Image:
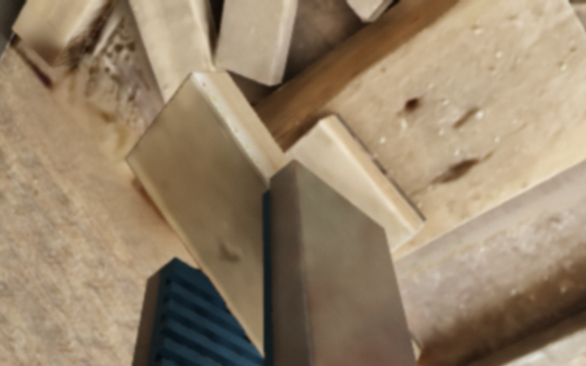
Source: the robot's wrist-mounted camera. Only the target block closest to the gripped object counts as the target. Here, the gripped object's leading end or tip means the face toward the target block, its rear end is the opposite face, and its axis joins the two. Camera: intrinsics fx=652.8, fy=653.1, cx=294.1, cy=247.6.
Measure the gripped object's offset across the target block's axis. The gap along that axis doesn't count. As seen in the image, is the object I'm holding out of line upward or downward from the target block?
upward

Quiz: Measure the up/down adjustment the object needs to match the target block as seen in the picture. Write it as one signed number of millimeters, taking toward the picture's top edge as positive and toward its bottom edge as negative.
-15.4 mm

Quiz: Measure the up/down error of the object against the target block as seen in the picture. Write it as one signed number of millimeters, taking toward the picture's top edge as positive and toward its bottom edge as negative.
+15.4 mm

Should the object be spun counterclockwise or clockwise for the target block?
Counterclockwise

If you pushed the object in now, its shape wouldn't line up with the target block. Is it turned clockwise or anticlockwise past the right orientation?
It's turned clockwise past it.

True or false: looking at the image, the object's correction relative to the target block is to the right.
False

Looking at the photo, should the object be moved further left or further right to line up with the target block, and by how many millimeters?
Further left, 8.5 mm

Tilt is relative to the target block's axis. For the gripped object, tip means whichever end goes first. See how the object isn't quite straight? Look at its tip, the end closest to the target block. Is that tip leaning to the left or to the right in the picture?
Right

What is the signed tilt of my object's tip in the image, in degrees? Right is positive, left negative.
2°

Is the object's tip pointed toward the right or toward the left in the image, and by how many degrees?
Toward the right, 2°

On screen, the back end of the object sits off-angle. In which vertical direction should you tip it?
Down

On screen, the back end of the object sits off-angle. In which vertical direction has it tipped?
Up
